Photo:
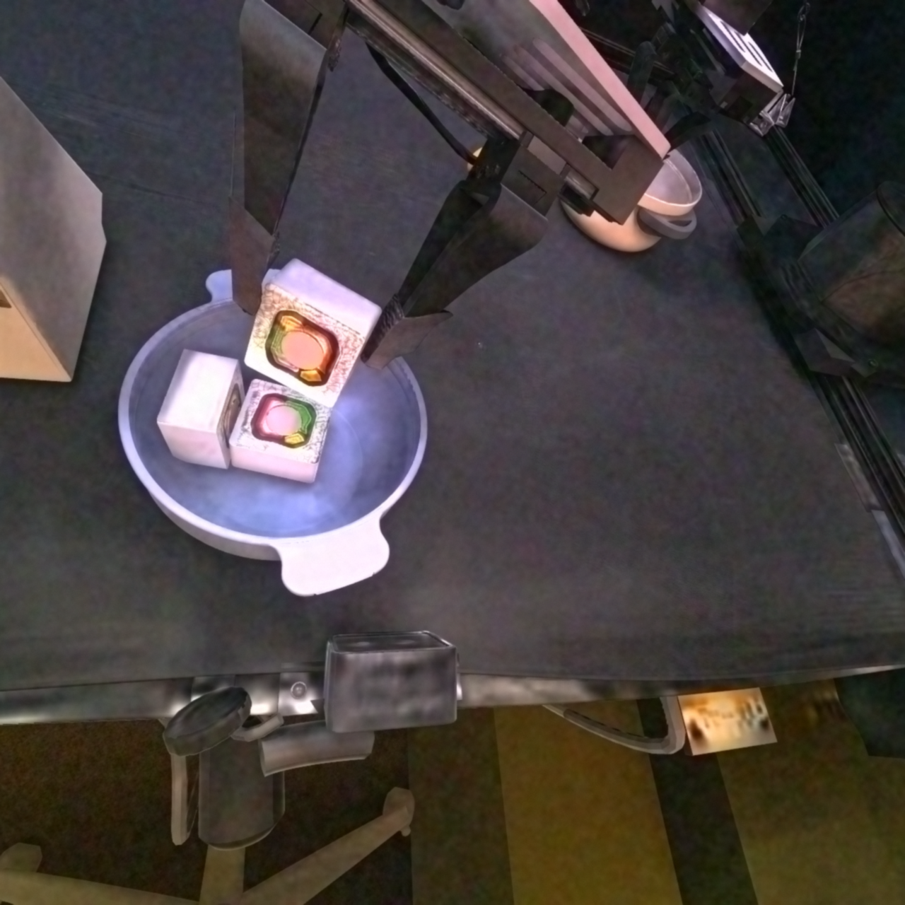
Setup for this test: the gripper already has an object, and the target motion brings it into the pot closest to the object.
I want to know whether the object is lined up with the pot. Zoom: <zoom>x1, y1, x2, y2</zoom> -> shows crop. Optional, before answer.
<zoom>0, 140, 550, 690</zoom>
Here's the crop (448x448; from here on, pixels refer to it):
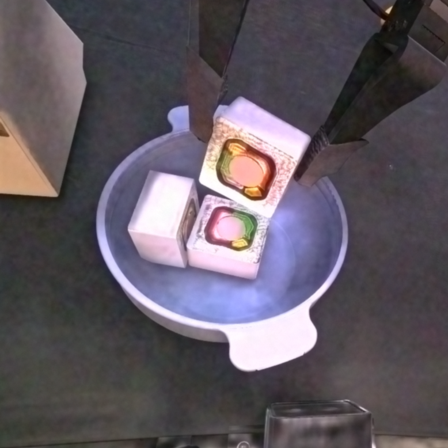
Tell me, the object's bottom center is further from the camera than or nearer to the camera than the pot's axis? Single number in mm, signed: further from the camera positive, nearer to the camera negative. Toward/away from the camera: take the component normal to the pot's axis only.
9.6
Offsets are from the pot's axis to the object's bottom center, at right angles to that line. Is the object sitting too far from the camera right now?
Yes
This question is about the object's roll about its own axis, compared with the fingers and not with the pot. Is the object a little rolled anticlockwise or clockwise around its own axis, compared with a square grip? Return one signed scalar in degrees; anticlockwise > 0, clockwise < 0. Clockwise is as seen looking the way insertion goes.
-14
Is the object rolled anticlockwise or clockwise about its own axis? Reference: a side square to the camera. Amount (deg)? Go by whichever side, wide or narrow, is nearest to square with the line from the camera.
clockwise, 9°
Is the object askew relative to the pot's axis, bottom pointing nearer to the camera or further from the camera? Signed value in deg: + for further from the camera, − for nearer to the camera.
-11
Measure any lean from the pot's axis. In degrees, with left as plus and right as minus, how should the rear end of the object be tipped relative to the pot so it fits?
+10°
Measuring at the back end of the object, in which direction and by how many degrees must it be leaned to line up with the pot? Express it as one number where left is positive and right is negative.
+10°
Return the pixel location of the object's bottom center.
[243, 188]
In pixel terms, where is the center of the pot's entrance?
[236, 215]
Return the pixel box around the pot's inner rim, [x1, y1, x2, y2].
[105, 129, 342, 323]
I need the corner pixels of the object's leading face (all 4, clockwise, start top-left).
[218, 159], [284, 194], [270, 219], [198, 182]
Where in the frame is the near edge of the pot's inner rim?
[222, 324]
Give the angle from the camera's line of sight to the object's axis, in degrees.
48°
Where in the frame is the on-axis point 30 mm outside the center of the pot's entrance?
[240, 179]
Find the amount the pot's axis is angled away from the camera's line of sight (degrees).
33°
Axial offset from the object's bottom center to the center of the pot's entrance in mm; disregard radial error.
10.4 mm
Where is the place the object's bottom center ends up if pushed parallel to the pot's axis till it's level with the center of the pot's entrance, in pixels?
[242, 200]
